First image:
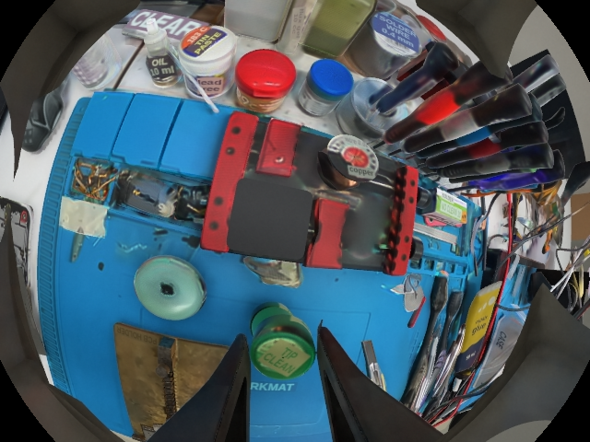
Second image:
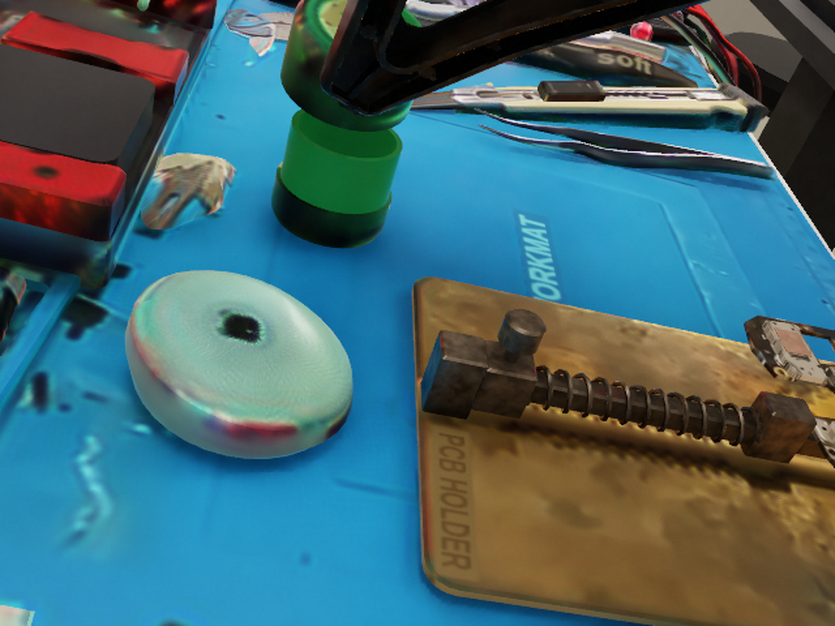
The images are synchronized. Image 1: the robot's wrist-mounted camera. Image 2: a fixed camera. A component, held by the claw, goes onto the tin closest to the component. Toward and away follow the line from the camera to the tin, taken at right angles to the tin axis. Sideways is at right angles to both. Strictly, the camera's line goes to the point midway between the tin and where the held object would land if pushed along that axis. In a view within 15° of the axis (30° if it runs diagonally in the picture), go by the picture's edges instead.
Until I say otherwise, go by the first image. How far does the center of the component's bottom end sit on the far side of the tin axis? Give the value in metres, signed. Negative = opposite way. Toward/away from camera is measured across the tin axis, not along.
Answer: -0.0022

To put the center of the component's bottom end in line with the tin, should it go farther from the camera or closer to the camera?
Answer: farther
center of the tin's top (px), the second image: (347, 132)
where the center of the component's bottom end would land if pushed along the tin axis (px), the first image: (278, 332)
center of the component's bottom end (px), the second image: (346, 88)
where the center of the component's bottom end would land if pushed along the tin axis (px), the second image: (336, 129)

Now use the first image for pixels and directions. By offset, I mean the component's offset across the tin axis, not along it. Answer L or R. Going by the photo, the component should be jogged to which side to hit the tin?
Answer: L

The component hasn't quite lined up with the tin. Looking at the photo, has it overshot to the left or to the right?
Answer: It has overshot to the right.
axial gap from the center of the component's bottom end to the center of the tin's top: 0.0102 m
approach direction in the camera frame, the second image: [-0.27, 0.78, 0.57]

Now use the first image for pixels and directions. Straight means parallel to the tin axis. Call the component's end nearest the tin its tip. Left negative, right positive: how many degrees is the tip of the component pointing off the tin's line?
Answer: 10.8°

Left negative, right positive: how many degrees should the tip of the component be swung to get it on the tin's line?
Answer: -10.8°
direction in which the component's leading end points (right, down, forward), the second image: [-0.30, 0.64, 0.71]
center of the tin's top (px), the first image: (277, 336)

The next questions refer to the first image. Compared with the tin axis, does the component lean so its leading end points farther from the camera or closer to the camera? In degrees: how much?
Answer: farther, 4.1°

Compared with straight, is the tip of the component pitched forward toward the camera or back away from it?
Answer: The tip is pitched back away from the camera.
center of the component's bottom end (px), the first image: (282, 340)
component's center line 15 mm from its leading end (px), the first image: (283, 355)
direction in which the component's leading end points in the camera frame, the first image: [-0.06, 0.04, 1.00]

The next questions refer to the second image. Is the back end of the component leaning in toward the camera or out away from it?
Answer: toward

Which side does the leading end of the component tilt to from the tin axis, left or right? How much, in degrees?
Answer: left, 2.5°

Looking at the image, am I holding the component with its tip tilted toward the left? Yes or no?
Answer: Yes
